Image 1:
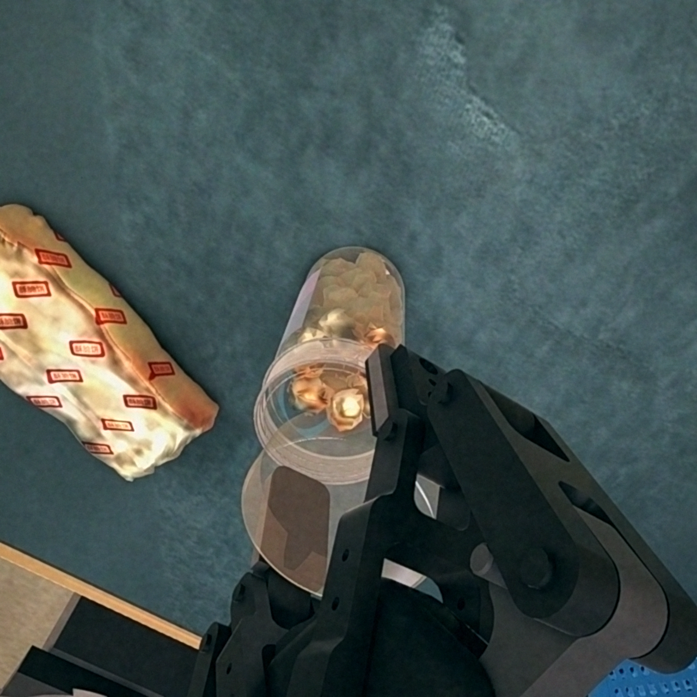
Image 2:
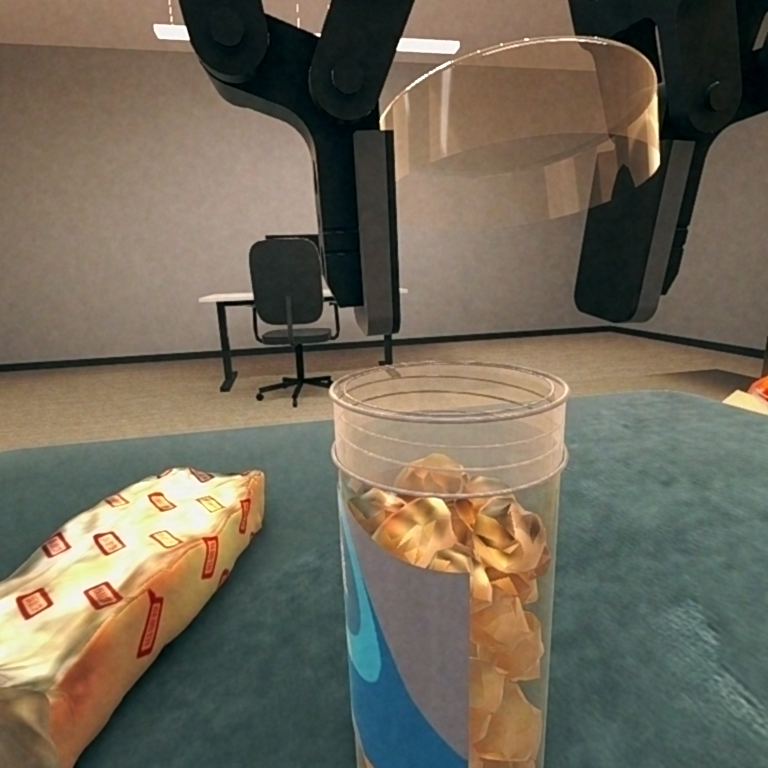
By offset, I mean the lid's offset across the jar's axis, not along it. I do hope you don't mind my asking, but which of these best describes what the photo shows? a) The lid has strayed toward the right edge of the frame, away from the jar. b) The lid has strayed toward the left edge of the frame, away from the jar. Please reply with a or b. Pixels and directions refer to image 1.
a

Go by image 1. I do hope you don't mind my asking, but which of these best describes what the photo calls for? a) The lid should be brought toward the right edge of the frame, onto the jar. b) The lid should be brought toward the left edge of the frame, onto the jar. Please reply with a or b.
b

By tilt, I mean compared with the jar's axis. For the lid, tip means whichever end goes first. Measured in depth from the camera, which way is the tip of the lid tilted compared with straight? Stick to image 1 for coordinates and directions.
Away from the camera

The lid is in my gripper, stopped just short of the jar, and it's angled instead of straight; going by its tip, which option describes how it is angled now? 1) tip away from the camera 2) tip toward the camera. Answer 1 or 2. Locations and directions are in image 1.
1

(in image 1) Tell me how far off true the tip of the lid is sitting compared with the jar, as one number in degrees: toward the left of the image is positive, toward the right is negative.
-9°

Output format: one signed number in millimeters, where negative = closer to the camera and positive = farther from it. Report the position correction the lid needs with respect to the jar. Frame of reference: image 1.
9.9

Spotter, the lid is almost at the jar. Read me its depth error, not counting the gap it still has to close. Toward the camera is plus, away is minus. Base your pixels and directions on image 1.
+9.9 mm
